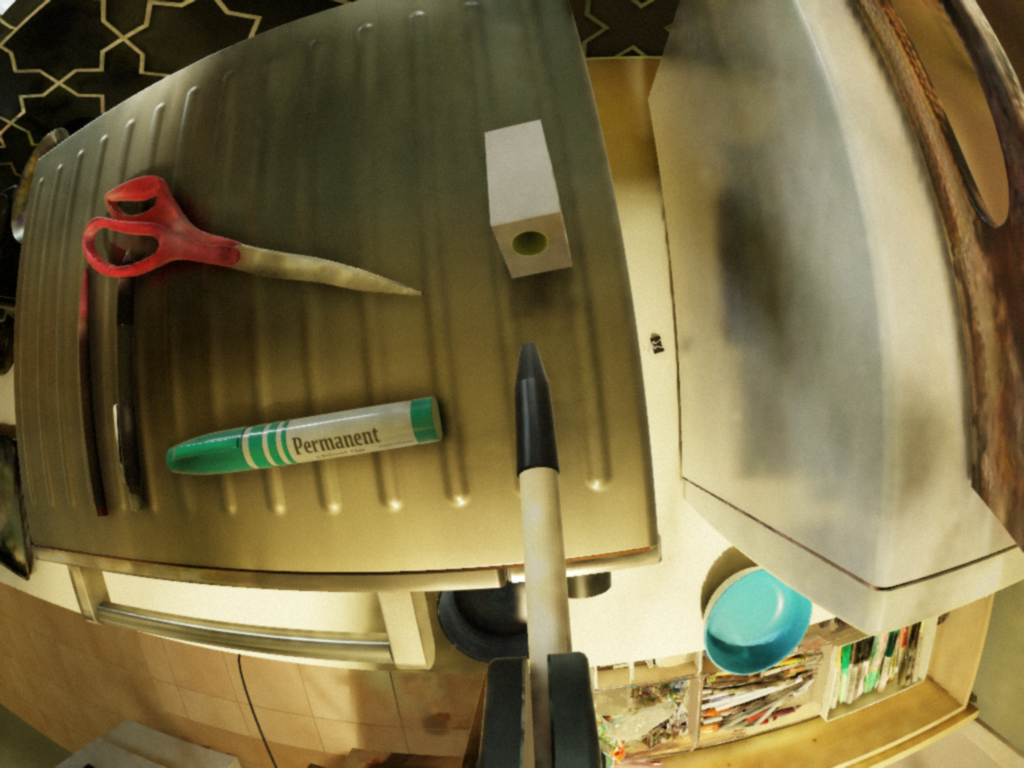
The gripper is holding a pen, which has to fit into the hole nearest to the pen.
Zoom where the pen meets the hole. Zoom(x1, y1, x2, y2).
zoom(350, 110, 720, 480)
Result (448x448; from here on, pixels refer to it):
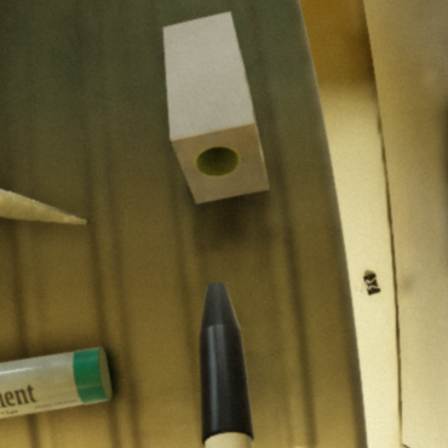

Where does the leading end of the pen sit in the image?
(216, 286)

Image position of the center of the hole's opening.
(217, 161)

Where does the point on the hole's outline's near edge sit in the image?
(216, 147)

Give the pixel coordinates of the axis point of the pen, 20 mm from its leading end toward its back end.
(223, 372)

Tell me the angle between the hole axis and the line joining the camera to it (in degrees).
47

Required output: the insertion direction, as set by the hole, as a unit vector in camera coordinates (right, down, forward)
[-0.07, -0.89, 0.45]

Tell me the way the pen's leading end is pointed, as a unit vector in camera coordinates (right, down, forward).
[-0.04, -0.83, 0.55]

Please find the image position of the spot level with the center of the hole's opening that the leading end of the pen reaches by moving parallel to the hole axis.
(204, 177)

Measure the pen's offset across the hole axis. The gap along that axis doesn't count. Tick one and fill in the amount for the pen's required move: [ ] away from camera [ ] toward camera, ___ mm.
Toward camera, 5 mm

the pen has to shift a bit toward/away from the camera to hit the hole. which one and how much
toward, 5 mm

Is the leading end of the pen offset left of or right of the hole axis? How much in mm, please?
3 mm left

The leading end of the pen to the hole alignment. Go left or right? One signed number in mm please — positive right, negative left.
3

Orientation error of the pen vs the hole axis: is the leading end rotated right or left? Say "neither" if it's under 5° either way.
neither

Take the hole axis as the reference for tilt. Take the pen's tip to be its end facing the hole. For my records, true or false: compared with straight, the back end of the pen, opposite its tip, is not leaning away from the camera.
True

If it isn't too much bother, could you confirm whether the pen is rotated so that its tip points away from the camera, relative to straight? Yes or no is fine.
Yes
